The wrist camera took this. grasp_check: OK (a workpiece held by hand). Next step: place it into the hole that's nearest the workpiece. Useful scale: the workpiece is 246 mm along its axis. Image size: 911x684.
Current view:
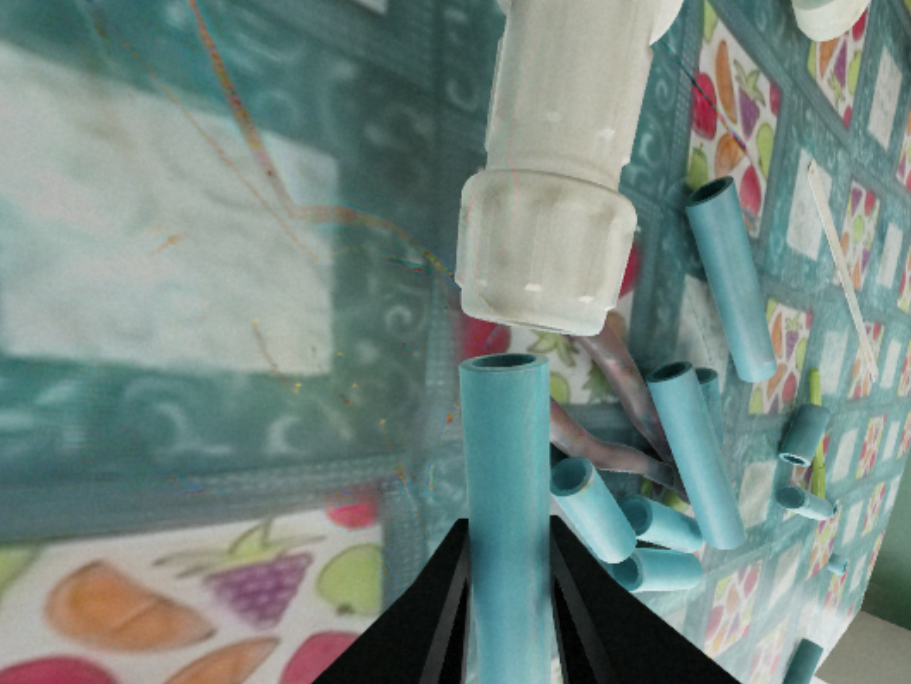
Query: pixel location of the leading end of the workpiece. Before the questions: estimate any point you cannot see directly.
[504, 358]
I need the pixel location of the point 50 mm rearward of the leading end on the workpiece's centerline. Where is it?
[509, 544]
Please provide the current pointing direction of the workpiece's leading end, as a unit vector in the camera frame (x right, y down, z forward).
[-0.03, -0.96, -0.28]
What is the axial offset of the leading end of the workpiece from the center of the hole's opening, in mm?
8.6 mm
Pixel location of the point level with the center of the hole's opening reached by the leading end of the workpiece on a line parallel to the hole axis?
[510, 320]
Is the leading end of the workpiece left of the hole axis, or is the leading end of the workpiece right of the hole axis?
Left
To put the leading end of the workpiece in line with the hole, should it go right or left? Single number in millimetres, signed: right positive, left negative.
4.9
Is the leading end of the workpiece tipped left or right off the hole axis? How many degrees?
Left, 11 degrees
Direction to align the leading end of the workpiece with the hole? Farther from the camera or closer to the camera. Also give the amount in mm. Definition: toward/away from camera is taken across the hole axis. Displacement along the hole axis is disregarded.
Unclear from this view: probably between 0.0 mm and 30.0 mm farther. A closer look or another angle would help.
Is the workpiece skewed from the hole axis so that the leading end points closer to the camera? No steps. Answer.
Yes
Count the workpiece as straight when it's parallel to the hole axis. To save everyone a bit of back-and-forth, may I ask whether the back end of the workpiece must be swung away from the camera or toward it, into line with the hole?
Toward
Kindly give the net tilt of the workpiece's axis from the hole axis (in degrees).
13 degrees
